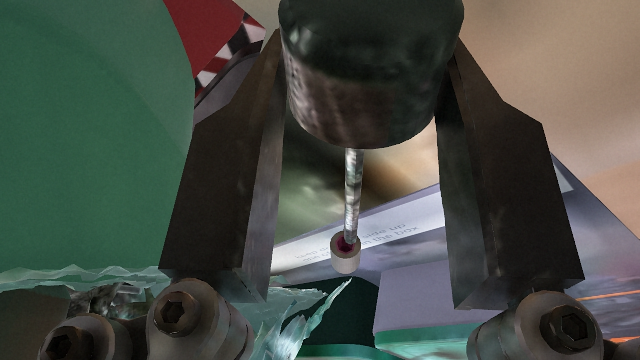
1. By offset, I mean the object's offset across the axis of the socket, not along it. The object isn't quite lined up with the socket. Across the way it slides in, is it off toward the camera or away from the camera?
toward
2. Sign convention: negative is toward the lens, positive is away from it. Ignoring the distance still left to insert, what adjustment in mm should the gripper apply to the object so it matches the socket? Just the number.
1.9
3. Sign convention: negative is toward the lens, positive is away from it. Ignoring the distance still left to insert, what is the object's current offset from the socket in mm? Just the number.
-1.9
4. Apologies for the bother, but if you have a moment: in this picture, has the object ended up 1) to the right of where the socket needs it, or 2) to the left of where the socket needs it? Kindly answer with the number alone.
1
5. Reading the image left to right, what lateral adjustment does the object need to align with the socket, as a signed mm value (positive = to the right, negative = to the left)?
-2.5 mm
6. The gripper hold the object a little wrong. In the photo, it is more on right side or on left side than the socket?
Right side
